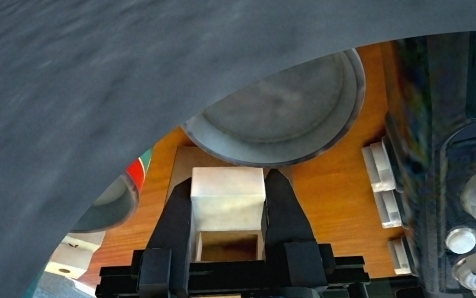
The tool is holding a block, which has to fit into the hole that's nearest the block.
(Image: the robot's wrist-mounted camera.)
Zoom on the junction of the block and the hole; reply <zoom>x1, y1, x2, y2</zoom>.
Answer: <zoom>170, 158, 310, 298</zoom>
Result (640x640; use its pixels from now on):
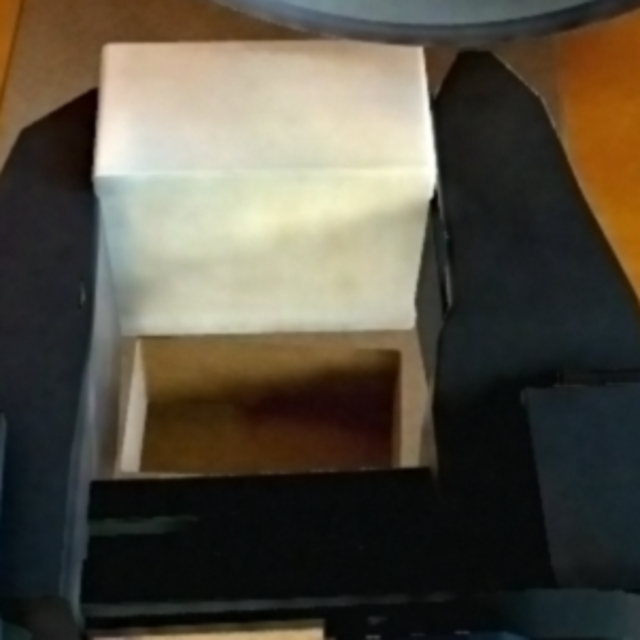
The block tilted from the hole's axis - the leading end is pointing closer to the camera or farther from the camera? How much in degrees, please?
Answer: 1° closer
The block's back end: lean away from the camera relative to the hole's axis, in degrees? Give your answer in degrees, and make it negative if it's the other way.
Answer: +1
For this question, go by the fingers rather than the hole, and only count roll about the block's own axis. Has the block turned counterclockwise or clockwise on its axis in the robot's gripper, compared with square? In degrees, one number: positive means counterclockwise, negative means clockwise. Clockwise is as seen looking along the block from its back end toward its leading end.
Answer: -1
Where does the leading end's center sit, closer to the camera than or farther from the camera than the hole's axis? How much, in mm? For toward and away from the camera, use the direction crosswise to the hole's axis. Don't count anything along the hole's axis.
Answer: 5.6 mm farther
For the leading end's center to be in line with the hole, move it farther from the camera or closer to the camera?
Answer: Closer
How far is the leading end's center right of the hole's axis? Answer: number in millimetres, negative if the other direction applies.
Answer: +0.3
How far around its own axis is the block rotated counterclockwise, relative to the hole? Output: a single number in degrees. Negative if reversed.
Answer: +5
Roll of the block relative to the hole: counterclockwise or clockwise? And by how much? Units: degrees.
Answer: 5° counterclockwise
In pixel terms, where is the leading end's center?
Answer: [265, 268]
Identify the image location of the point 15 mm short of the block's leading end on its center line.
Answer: [264, 190]
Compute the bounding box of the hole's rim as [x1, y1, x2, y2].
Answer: [119, 337, 401, 485]
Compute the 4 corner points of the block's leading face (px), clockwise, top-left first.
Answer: [124, 209], [403, 203], [414, 331], [117, 338]
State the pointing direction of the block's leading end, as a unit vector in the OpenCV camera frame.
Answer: [-0.02, 0.67, 0.74]
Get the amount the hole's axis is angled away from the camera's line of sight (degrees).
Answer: 24
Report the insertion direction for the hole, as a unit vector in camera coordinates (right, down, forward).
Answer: [-0.02, 0.66, 0.75]
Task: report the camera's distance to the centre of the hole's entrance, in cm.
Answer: 17.8 cm
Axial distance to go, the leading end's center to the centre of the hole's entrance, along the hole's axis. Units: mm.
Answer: 22.5 mm
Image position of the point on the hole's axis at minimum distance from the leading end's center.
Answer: [263, 316]
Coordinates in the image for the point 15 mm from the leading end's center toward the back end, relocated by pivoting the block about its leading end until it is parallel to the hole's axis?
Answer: [264, 192]
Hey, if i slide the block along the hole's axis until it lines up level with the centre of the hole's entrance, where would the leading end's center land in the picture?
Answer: [266, 363]
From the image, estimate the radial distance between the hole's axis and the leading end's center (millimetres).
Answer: 5.6
